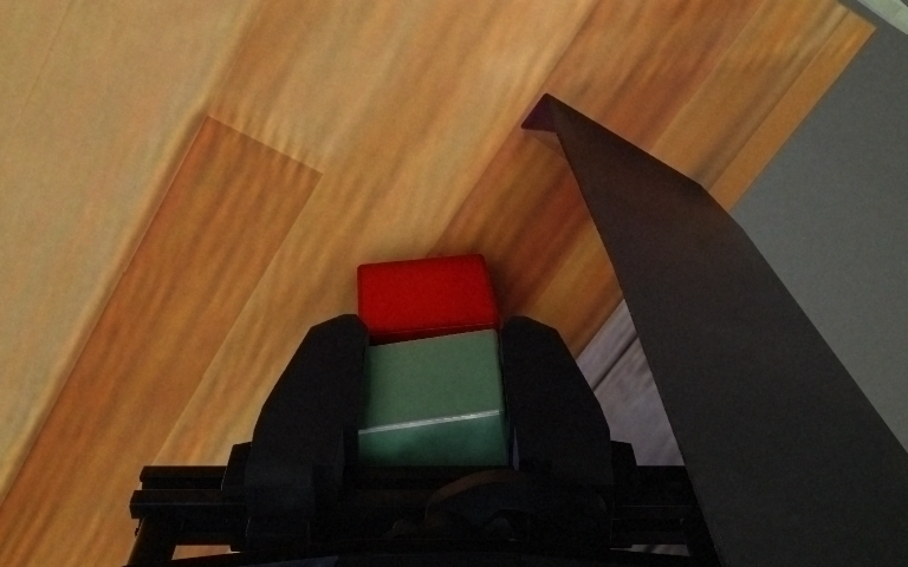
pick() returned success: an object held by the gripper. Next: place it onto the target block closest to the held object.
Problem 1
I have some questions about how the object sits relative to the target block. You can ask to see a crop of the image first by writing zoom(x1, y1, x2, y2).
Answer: zoom(340, 200, 630, 490)
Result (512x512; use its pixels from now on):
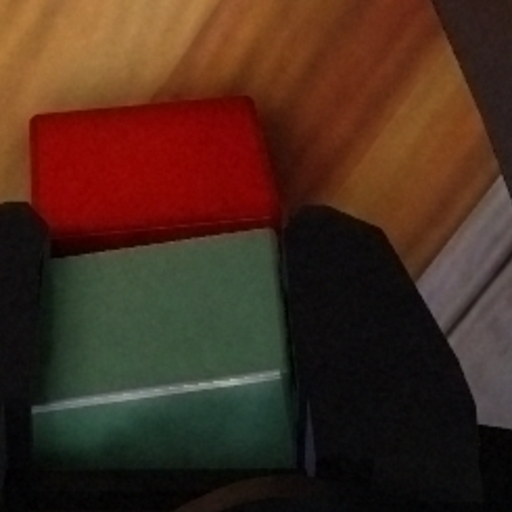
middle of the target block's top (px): (164, 322)
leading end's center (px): (168, 347)
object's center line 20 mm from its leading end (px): (168, 454)
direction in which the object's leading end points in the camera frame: [-0.02, -0.48, 0.88]
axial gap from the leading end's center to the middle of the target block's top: 10.6 mm
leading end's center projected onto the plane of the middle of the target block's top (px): (161, 295)
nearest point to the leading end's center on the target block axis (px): (172, 375)
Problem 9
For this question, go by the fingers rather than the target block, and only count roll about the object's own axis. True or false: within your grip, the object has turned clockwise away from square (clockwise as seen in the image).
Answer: False
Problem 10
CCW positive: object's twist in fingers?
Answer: +9°
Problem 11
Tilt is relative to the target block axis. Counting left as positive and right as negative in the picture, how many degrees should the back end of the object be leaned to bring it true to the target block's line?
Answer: -4°
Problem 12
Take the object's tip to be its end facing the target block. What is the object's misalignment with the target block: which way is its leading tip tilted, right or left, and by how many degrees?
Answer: Right, 4 degrees
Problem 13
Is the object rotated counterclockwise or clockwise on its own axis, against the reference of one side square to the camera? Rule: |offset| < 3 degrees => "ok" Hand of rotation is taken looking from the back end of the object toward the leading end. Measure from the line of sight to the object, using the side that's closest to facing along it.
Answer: counterclockwise
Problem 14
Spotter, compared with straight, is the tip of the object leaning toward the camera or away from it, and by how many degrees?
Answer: Away from the camera, 3°
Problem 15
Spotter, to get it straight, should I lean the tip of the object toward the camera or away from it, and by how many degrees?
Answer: Toward the camera, 3°
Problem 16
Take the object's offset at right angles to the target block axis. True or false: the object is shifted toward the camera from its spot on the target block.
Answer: True
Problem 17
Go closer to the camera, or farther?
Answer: Farther.
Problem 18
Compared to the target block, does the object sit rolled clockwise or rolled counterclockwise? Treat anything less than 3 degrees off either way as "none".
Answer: counterclockwise
